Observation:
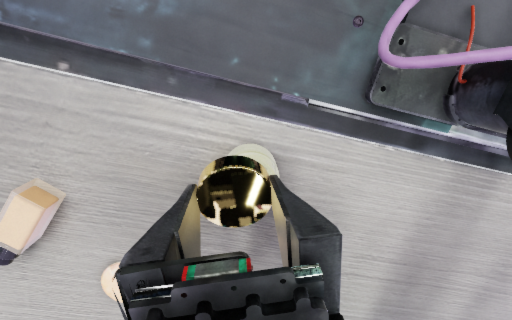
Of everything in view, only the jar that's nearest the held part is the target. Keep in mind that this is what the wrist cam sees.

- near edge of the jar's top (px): [251, 159]
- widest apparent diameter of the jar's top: 55 px
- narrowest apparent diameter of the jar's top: 50 px
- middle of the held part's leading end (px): [234, 186]

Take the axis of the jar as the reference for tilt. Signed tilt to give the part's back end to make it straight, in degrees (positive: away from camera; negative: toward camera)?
-11°
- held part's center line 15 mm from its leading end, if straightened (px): [234, 195]
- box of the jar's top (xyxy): [223, 159, 278, 209]
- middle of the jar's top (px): [251, 185]
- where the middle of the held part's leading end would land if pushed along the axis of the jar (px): [235, 173]
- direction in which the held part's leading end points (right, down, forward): [-0.08, -0.50, 0.86]

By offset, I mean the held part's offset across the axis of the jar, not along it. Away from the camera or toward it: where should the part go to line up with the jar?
Away from it

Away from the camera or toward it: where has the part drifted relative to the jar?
Toward it
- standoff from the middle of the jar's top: 27.5 mm
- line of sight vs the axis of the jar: 24 deg
